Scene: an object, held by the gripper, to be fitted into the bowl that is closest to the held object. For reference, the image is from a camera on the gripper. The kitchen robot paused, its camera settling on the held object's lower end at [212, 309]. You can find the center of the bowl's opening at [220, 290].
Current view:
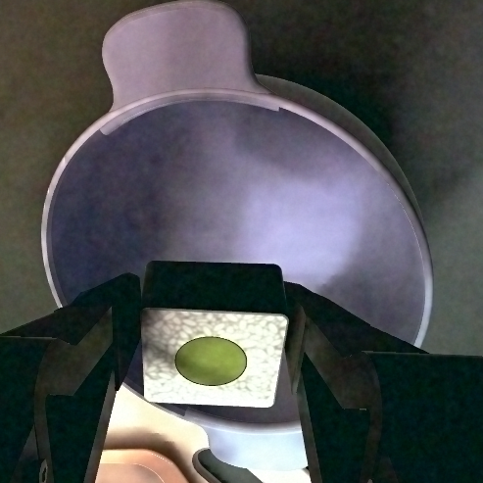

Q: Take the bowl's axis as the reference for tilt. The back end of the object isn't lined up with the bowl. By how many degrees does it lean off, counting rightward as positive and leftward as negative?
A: +16°
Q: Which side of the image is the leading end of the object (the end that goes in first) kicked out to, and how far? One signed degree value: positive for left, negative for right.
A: 16°
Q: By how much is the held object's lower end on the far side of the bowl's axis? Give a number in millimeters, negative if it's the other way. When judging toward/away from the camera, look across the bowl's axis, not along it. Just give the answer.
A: +3
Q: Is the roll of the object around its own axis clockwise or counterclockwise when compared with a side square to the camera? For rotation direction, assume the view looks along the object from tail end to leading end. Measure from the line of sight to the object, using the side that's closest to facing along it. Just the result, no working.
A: clockwise
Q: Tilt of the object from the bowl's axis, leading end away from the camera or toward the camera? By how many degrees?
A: toward, 2°
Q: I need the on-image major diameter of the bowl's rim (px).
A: 391 px
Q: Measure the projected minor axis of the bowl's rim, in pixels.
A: 319 px
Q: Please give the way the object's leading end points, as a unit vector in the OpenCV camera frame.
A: [0.04, -0.66, 0.75]
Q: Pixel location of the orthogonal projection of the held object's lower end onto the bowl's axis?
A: [215, 302]
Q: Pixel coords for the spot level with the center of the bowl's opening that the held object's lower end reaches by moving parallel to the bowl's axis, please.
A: [218, 296]
